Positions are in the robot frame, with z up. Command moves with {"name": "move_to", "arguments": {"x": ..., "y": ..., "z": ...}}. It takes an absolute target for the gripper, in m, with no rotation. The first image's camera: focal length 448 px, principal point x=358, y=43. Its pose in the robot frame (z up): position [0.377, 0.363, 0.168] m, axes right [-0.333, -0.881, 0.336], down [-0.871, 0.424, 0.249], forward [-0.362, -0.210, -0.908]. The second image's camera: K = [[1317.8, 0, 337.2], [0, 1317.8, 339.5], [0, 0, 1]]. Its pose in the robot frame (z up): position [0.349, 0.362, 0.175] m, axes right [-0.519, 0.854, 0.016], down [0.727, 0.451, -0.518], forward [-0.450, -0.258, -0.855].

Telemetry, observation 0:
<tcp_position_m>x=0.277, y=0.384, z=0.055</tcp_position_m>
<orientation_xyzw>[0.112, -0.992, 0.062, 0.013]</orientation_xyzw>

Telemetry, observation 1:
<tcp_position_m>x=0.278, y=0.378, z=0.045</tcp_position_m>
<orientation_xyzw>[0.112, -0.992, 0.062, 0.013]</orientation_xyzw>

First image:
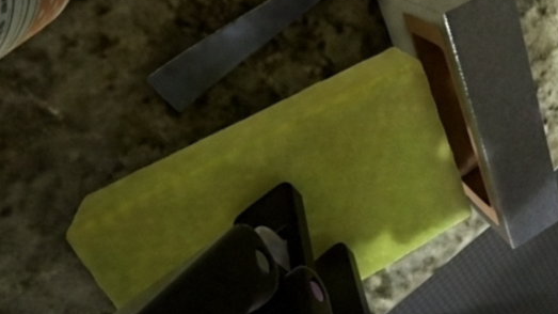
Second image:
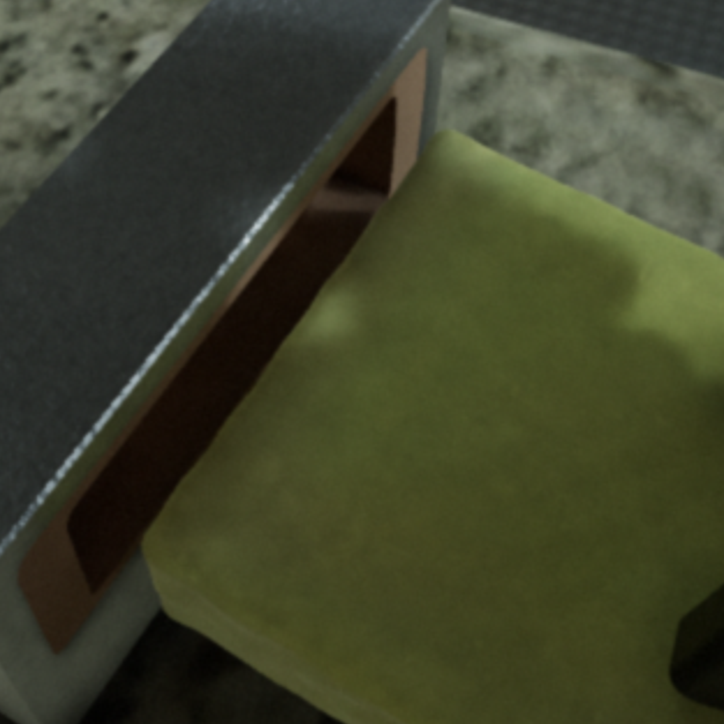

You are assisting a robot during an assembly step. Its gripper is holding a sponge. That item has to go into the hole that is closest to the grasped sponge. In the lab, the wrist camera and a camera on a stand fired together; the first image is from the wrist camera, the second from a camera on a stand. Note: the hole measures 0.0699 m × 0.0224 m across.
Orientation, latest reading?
[0.112, -0.992, 0.062, 0.013]
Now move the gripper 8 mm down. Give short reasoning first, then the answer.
Now at x=0.278, y=0.378, z=0.045
Move by x=0.000, y=0.000, z=-0.008
x: 0.278 + 0.000 = 0.278
y: 0.378 + 0.000 = 0.378
z: 0.045 - 0.008 = 0.037
=> {"name": "move_to", "arguments": {"x": 0.278, "y": 0.378, "z": 0.037}}
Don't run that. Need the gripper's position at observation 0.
x=0.277, y=0.384, z=0.055
